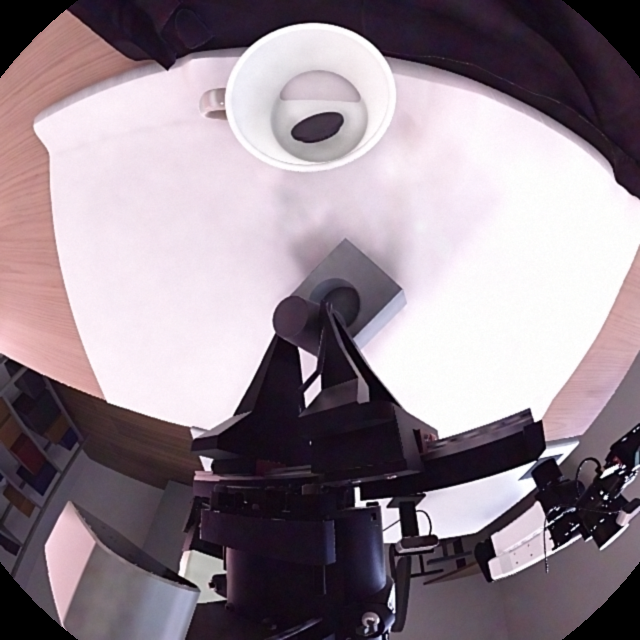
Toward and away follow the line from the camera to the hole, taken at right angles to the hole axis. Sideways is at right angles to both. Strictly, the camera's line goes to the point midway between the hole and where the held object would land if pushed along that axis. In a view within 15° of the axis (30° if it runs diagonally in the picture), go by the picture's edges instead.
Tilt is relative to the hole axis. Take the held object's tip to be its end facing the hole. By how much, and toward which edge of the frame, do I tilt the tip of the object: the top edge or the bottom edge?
3.4° toward the top edge
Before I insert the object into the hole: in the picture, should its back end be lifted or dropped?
Dropped
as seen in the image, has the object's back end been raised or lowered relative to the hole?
it's been raised.
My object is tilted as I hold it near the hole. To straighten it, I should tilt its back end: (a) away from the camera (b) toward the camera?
b
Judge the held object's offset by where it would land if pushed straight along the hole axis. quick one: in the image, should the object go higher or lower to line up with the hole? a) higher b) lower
a
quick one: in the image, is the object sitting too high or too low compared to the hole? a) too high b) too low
b
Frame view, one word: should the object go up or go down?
up
